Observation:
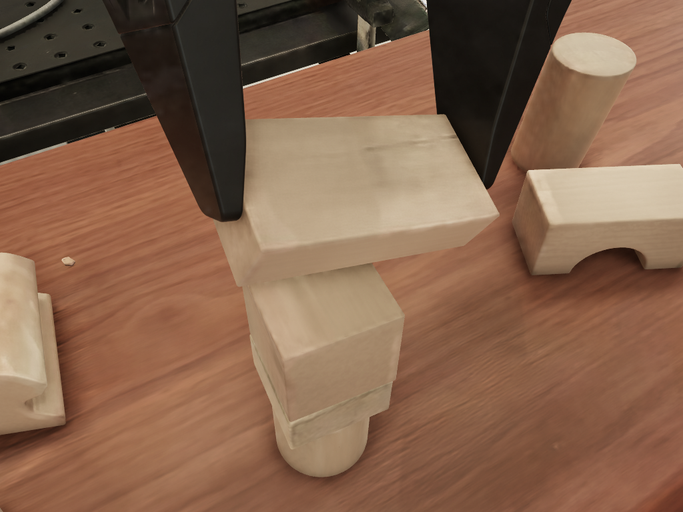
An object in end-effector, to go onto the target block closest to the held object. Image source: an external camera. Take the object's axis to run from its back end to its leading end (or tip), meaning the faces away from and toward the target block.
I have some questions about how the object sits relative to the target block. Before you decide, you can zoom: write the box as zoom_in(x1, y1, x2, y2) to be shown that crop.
zoom_in(200, 120, 580, 500)
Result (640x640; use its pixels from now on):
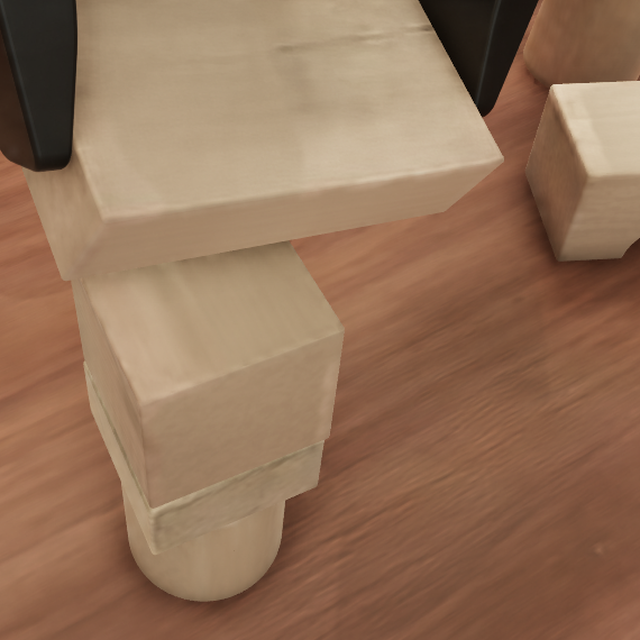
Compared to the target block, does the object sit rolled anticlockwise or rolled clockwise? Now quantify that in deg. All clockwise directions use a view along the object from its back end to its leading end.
Anticlockwise, 1°
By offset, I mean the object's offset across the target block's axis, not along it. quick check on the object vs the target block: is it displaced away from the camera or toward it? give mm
away from the camera, 11 mm
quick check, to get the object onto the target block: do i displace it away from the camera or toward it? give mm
toward the camera, 11 mm
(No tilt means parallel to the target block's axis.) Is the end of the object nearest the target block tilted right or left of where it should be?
left
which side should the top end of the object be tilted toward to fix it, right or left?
left
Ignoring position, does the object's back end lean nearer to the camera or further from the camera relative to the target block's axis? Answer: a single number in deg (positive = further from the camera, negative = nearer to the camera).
-9
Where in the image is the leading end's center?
[234, 148]
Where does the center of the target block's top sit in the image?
[201, 283]
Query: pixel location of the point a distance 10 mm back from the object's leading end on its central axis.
[267, 105]
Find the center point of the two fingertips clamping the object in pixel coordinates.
[274, 135]
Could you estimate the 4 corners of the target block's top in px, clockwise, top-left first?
[60, 243], [253, 179], [351, 325], [140, 408]
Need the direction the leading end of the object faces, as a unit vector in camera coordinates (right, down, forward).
[-0.43, 0.48, 0.76]
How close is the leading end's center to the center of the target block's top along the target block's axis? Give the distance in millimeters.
15 mm
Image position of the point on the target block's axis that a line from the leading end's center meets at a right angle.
[200, 207]
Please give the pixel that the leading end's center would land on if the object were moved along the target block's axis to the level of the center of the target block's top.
[232, 226]
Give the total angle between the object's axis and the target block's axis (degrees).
26°
